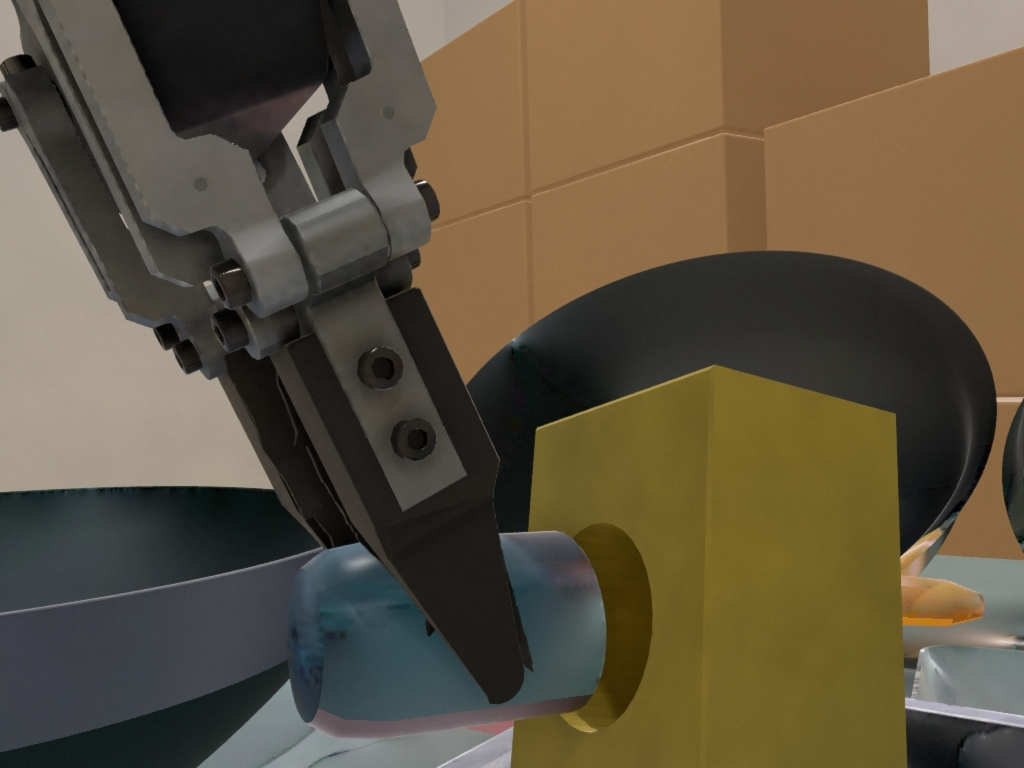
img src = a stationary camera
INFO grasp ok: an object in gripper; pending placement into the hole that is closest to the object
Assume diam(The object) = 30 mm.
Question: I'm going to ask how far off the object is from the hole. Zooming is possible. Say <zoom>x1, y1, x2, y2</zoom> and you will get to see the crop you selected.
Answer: <zoom>200, 228, 740, 768</zoom>
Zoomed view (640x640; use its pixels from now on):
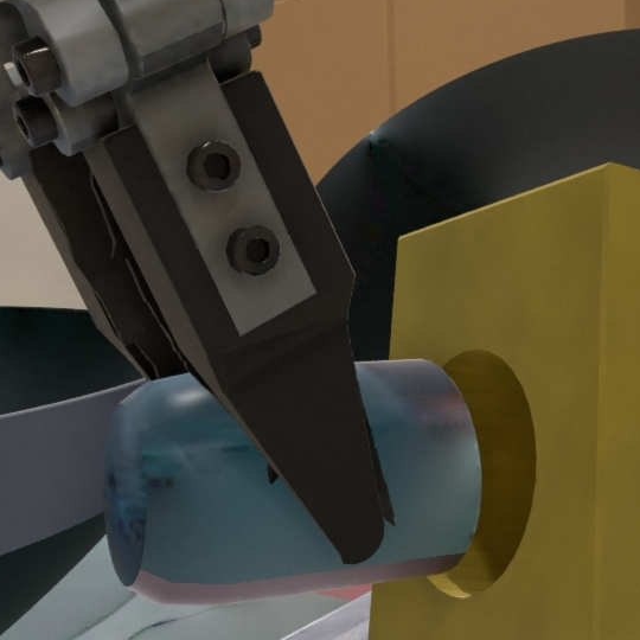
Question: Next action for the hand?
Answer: Tilt the object's tail end 10° up in the image and 3° toward the camera, pivoting on its leading end. Then push it straight in.
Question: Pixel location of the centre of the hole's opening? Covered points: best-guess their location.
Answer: [464, 469]
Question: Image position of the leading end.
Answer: [429, 464]
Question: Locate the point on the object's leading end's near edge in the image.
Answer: [483, 471]
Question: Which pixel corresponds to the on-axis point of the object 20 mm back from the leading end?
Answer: [300, 476]
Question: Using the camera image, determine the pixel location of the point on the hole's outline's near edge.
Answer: [535, 478]
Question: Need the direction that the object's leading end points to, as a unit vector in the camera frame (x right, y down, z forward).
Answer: [0.90, 0.02, 0.43]
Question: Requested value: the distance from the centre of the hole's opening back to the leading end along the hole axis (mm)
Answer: 5.8 mm
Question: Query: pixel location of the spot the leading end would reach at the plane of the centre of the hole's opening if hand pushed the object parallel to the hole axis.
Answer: [463, 468]
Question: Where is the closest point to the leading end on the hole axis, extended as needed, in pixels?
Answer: [429, 465]
